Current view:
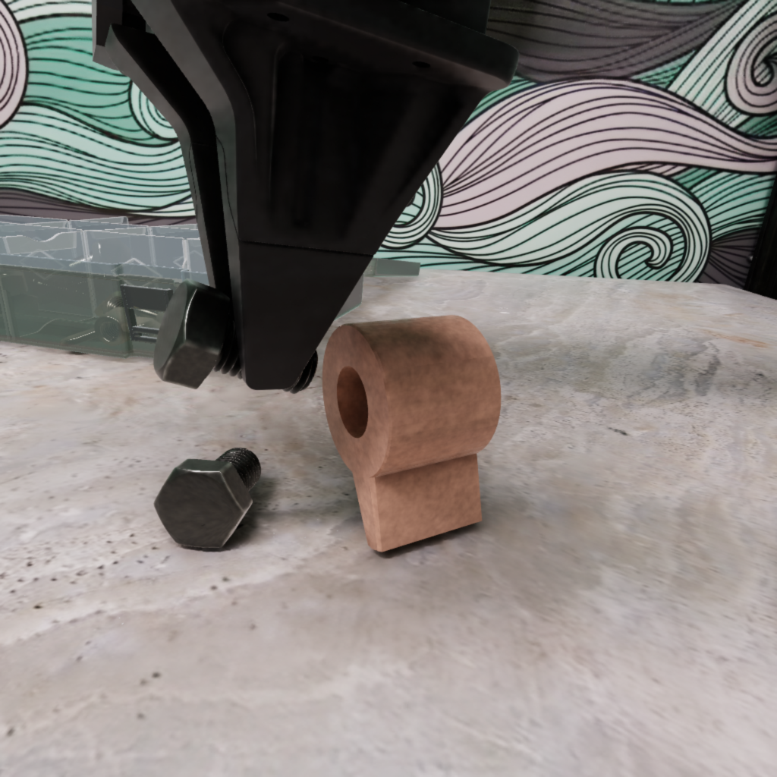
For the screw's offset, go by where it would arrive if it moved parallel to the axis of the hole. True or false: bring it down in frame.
True

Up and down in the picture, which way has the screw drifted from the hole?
Up

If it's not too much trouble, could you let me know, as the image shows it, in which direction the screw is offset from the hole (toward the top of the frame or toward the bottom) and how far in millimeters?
Toward the top of the frame, 10 mm

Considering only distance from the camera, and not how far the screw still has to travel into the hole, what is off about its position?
It is too close to the camera

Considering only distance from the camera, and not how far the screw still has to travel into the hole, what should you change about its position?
Move it farther from the camera

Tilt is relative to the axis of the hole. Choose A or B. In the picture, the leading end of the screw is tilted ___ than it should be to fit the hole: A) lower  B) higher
A

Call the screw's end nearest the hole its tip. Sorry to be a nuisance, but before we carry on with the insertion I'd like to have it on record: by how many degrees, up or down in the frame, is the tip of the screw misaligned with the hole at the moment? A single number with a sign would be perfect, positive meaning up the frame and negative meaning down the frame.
-22°

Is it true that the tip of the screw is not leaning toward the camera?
Yes

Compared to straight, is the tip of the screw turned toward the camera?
No

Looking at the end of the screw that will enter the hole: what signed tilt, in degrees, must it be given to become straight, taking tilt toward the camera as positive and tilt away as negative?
9°
